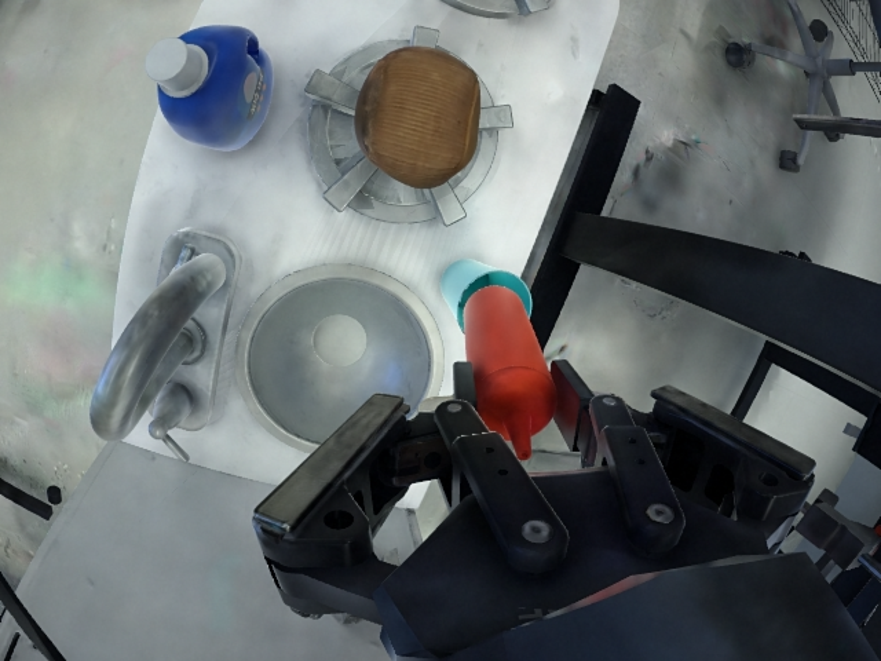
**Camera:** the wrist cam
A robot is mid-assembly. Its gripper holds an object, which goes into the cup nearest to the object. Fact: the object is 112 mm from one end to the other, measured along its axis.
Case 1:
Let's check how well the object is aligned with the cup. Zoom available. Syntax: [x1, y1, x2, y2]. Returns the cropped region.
[350, 190, 670, 510]
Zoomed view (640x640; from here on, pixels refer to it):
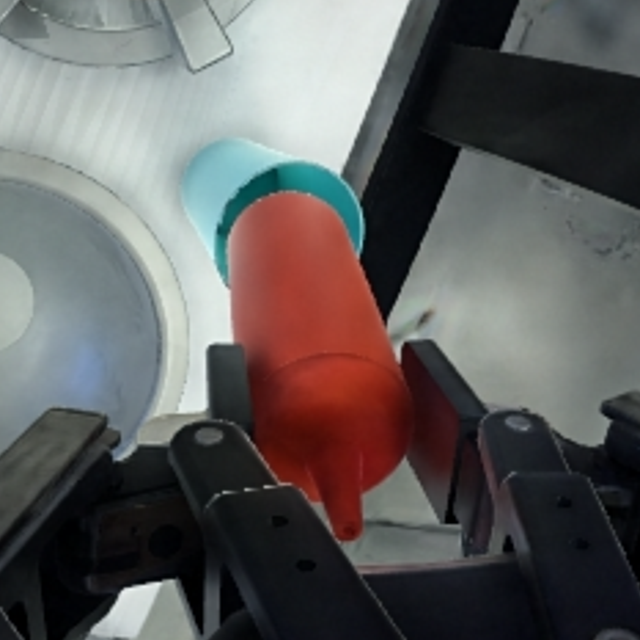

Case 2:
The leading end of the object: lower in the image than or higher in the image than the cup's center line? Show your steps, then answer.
Leading end at x=287, y=246, cup at x=291, y=239
Gap along the axis ≈ 18.5 mm
Pushed straight in, it lands at x=266, y=228
Its miss has a component of 13.6 px up in the image
Scale that way ≈ 3.18 px/mm
Offset = 13.6 / 3.18 = 4.3 mm
So: Higher

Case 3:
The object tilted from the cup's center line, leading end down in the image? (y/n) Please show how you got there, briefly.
Leading end at x=287, y=246
50 mm back along its center line: x=308, y=339
If it were straight, that would be at x=361, y=313
The difference has a component of 24.9 px down in the image
At about 4.06 px/mm, that's 24.9 / 4.06 = 6.1 mm
Its tail end leans asin(6.1 / 50) = 7° that way, so its leading end points up in the image
So: No

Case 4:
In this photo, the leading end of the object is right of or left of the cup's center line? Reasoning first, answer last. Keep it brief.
Leading end at x=287, y=246, cup at x=291, y=239
Gap along the axis ≈ 18.5 mm
Pushed straight in, it lands at x=266, y=228
Its miss has a component of 25.4 px left
Scale that way ≈ 3.12 px/mm
Offset = 25.4 / 3.12 = 8.1 mm
So: Left

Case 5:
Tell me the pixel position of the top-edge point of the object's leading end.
x=290, y=189

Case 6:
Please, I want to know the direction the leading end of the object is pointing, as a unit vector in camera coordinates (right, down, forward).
[0.02, -0.46, 0.89]

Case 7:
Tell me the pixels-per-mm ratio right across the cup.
3.1

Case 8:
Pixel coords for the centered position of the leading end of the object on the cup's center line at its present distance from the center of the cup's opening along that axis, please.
x=313, y=259

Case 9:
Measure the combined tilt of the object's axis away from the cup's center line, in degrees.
16°
